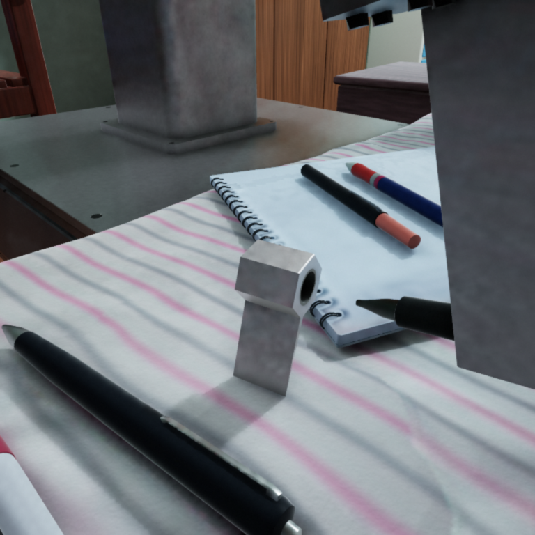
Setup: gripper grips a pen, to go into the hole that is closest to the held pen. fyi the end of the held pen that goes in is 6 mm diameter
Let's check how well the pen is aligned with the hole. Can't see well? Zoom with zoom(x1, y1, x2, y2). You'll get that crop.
zoom(260, 180, 450, 370)
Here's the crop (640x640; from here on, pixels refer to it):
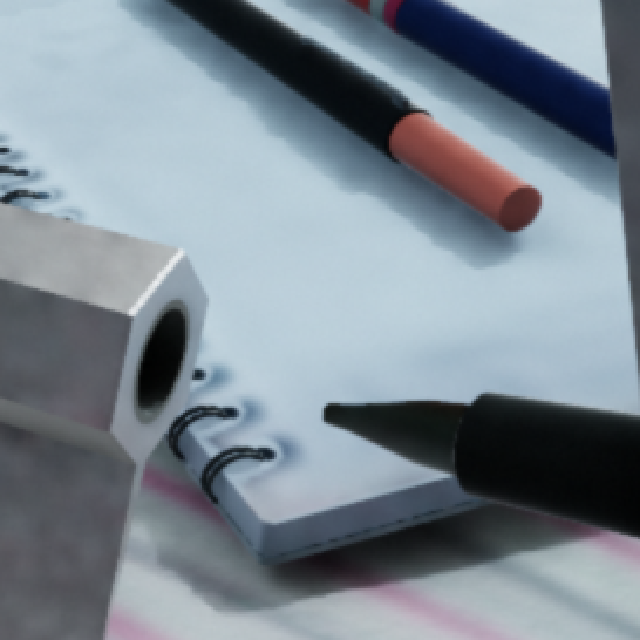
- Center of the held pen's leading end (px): (328, 413)
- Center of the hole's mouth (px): (162, 361)
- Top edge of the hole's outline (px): (177, 308)
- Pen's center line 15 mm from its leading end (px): (469, 441)
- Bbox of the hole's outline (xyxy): [137, 308, 185, 415]
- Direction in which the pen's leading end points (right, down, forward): [-0.69, -0.11, 0.72]
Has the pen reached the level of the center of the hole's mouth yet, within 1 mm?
No
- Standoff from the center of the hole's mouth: 17.6 mm
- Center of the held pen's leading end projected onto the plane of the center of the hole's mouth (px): (162, 364)
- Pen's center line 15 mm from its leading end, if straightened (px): (485, 459)
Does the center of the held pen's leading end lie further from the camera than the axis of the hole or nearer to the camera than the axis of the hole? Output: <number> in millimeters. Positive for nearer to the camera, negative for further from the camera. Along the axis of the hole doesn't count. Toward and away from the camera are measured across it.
-0.2
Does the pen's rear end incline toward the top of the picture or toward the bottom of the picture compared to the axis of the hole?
Up
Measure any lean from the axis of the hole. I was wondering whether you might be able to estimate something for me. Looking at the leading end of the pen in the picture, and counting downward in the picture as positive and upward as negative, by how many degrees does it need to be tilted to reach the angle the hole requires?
-4°
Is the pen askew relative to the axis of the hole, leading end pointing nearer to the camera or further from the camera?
Further
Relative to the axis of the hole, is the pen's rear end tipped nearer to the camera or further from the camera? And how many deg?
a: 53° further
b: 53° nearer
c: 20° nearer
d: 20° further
c
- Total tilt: 21°
